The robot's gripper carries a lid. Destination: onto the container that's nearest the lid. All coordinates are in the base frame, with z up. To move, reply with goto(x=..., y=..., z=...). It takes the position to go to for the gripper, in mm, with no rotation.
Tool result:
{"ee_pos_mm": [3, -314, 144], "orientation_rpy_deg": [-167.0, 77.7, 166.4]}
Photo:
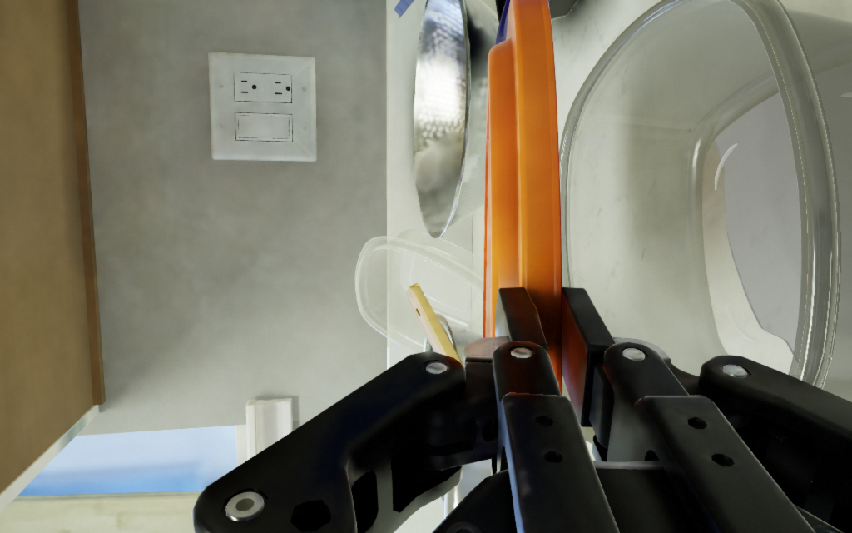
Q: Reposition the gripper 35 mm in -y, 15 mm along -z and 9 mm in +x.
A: goto(x=12, y=-349, z=129)
